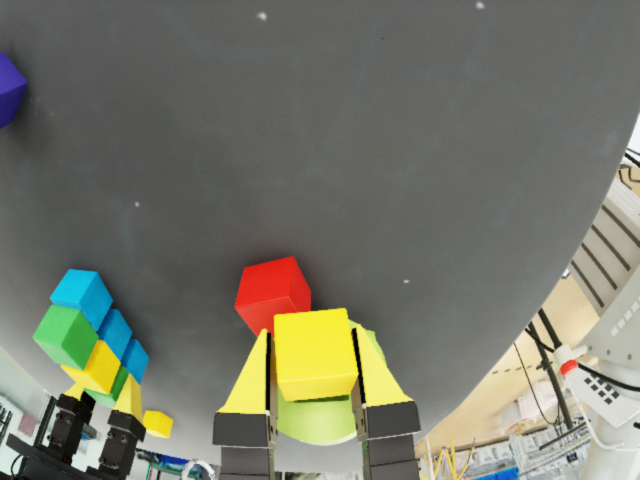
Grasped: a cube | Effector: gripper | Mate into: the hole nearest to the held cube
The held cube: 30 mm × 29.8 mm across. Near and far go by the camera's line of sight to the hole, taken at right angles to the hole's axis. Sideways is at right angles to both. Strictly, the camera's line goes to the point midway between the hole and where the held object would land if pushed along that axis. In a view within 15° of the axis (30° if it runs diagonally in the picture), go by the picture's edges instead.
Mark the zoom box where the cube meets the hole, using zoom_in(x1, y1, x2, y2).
zoom_in(280, 290, 420, 430)
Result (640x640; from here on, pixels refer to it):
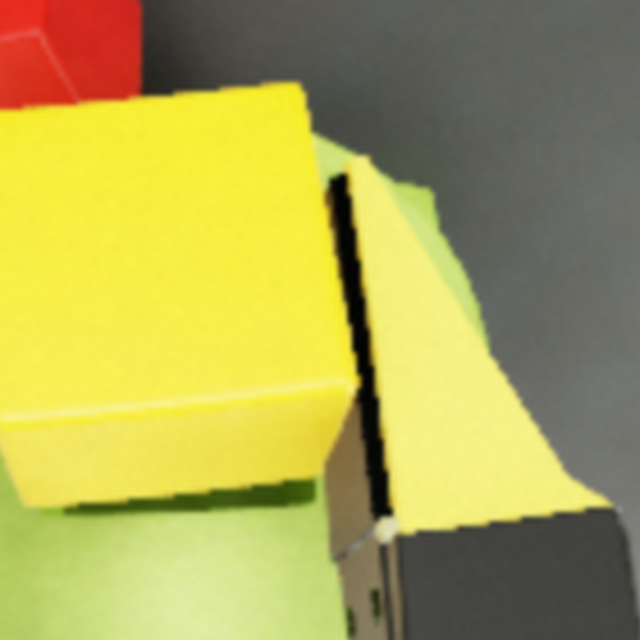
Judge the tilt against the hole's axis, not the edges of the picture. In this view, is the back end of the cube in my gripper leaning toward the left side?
No
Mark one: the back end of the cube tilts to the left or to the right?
right
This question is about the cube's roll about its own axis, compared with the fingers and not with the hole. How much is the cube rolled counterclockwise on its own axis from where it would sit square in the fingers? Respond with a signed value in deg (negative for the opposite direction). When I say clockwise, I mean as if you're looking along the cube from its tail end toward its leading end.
6
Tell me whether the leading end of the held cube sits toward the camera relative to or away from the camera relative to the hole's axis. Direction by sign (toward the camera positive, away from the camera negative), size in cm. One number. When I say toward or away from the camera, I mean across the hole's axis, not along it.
0.2
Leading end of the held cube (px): (157, 359)
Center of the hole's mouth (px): (172, 384)
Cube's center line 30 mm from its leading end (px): (155, 245)
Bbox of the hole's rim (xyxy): [37, 253, 316, 516]
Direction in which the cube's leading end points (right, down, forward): [-0.01, 0.68, 0.74]
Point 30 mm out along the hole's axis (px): (138, 299)
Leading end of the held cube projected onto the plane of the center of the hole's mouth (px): (175, 401)
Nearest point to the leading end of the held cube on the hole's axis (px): (154, 339)
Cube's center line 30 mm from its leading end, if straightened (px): (115, 256)
